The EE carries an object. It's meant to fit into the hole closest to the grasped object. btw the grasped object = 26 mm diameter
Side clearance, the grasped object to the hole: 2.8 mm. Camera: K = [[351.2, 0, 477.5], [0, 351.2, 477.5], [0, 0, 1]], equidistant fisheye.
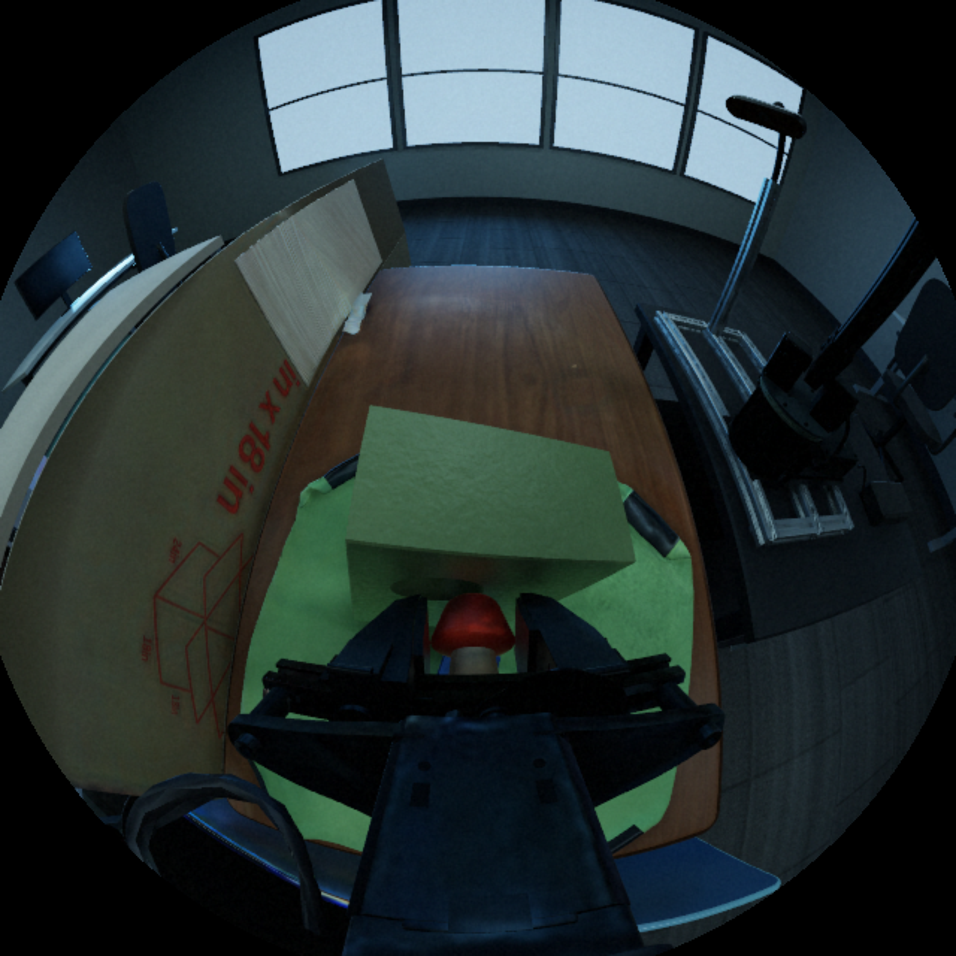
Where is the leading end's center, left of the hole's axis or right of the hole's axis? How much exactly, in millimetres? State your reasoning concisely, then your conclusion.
Leading end at (471,599), hole at (437,590)
Gap along the axis ≈ 3.3 mm
Pushed straight in, it lands at (471,590)
Its miss has a component of 34.6 px right
Scale that way ≈ 3.0 px/mm
Offset = 34.6 / 3.0 = 11.5 mm
Final answer: right, 11.5 mm

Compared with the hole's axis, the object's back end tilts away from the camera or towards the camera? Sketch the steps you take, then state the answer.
If it were straight, the object would be seen about 78° from end-on
It's seen about 63° from end-on
Its back end leans 78 - 63 = 15° towards the camera, so its leading end points away from the camera
Final answer: towards
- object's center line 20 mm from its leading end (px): (473,656)
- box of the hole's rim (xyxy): [389, 577, 484, 600]
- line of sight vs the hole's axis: 76°
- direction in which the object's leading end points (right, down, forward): [-0.03, -0.68, 0.73]
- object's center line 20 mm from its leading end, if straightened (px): (473,659)
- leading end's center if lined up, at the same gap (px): (436,600)
